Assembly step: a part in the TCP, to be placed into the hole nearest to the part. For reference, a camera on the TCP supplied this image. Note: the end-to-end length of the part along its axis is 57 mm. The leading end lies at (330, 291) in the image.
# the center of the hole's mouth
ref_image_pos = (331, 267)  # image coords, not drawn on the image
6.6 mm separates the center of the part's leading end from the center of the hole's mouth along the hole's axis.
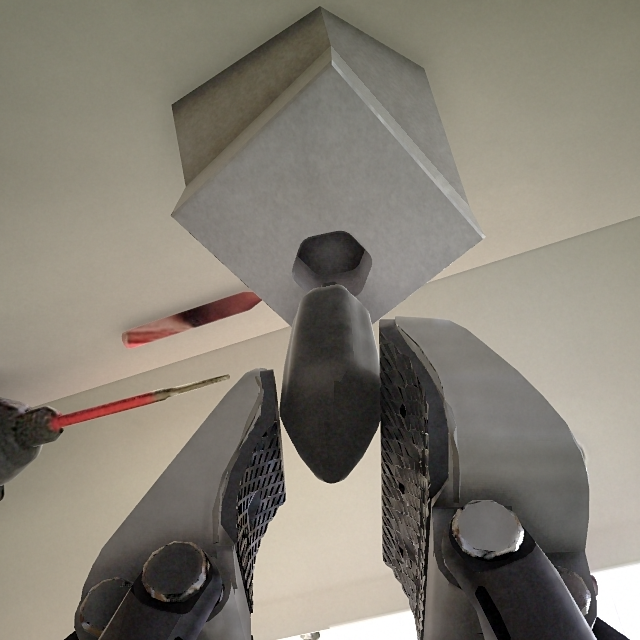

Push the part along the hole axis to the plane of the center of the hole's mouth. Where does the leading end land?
(330, 279)
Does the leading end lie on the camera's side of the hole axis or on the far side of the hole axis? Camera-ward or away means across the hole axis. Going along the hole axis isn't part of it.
far side
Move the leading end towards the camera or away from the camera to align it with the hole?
towards
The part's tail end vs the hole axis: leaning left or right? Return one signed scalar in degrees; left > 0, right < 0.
0.4
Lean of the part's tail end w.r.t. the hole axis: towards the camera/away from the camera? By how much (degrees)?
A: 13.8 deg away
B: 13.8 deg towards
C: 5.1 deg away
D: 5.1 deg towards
C
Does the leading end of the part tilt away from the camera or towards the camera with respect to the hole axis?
towards
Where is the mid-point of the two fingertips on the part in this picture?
(328, 375)
